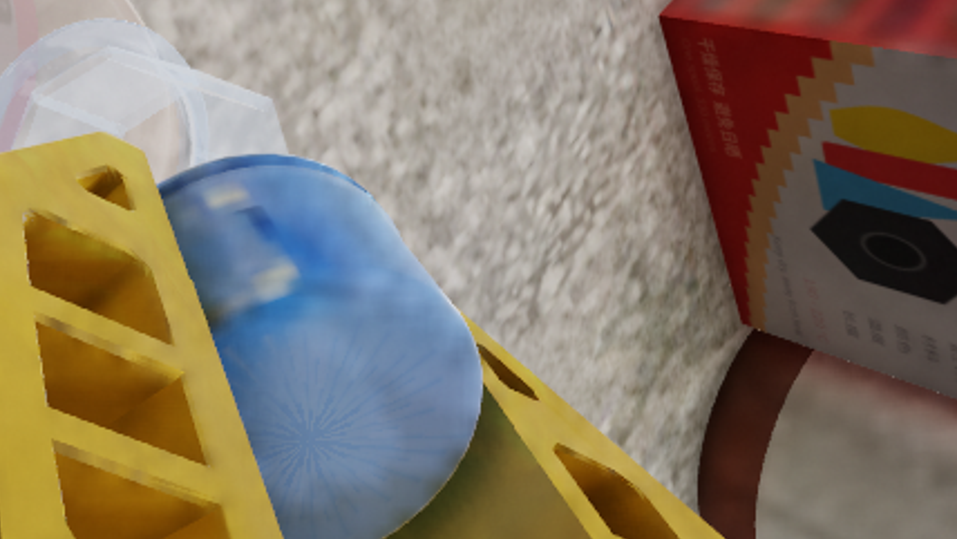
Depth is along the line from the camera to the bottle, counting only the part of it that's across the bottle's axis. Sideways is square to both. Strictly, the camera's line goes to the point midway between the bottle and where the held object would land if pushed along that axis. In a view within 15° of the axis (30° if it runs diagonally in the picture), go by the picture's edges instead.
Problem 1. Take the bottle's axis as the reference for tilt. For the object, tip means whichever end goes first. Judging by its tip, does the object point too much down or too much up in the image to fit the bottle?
up
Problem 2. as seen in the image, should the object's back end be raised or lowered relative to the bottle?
it should be raised.
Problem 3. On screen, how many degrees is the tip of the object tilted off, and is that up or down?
21°, up
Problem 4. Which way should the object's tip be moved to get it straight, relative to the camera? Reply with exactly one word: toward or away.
toward
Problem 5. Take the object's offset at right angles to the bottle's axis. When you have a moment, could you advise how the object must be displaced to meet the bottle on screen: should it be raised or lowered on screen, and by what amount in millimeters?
Raised, 6.7 mm
